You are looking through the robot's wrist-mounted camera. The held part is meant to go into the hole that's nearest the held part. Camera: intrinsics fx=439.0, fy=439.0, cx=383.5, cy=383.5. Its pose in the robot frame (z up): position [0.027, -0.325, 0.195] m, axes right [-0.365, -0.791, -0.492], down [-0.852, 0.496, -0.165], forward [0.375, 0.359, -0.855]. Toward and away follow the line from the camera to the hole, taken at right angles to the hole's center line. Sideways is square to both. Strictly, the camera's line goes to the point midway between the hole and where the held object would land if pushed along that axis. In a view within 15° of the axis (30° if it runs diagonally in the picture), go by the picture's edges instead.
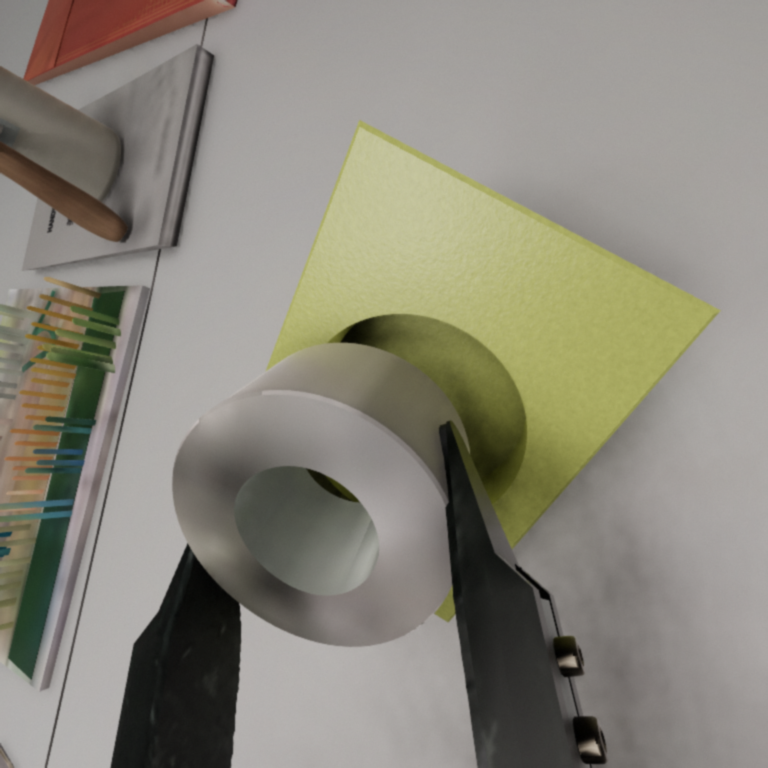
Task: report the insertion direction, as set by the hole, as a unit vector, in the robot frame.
[0.52, -0.08, -0.85]
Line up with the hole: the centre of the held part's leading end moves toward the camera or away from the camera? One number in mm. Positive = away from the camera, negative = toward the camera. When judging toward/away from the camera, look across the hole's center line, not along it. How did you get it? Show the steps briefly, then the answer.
Leading end at (353, 453), hole at (405, 428)
Gap along the axis ≈ 8.2 mm
Pushed straight in, it lands at (363, 439)
Its miss has a component of 32.8 px away from the camera
Scale that way ≈ 3.02 px/mm
Offset = 32.8 / 3.02 = 10.9 mm
Answer: -10.9
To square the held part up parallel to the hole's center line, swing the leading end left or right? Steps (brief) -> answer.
Leading end at (353, 453)
30 mm back along its center line: (308, 525)
If it were straight, that would be at (302, 522)
The difference has a component of 7.1 px right
At about 4.76 px/mm, that's 7.1 / 4.76 = 1.5 mm
Its back end leans asin(1.5 / 30) = 3° that way, so its leading end points left
Answer: Right
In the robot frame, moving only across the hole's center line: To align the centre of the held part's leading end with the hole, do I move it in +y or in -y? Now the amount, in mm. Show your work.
Move right ≈ 8.2 mm, along [-0.79, -0.41, -0.45]
Move away from the camera ≈ -10.9 mm, along [-0.31, 0.91, -0.27]
y: 8.2 × -0.41 + -10.9 × 0.91 = -13.3 mm
Answer: -y, 13.3 mm
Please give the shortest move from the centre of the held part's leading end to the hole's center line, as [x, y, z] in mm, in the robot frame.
[-3.1, -13.2, -0.7]
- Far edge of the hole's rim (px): (354, 503)
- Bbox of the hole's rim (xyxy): [300, 313, 527, 525]
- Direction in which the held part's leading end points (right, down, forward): [0.25, -0.36, 0.90]
